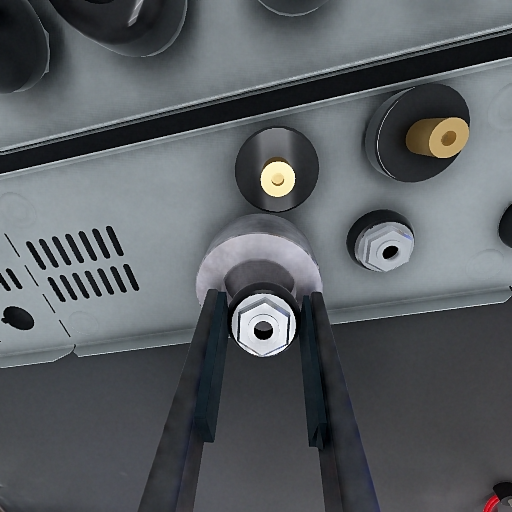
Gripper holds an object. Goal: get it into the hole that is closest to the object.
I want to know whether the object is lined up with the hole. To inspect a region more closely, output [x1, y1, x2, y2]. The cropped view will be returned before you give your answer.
[180, 210, 340, 370]
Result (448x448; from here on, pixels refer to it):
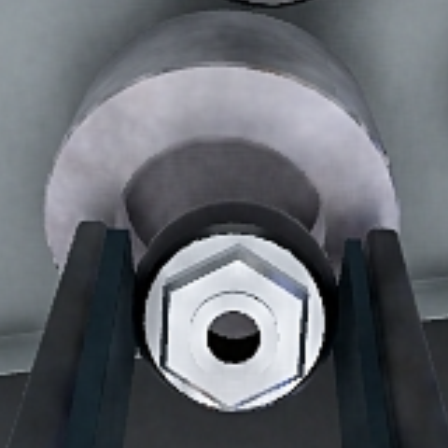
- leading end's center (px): [234, 299]
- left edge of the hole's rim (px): [115, 225]
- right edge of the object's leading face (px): [337, 305]
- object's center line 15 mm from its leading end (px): [233, 337]
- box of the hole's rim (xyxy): [115, 136, 324, 313]
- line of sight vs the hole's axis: 33°
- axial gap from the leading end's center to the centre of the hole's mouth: 8.7 mm
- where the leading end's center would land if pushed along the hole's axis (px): [235, 264]
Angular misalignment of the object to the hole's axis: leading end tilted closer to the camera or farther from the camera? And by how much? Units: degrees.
farther, 20°
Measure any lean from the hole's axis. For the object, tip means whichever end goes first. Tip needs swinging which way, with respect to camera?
Toward the camera.
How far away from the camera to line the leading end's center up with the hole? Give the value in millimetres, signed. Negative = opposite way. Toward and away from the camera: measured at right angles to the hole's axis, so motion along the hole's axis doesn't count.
-6.1
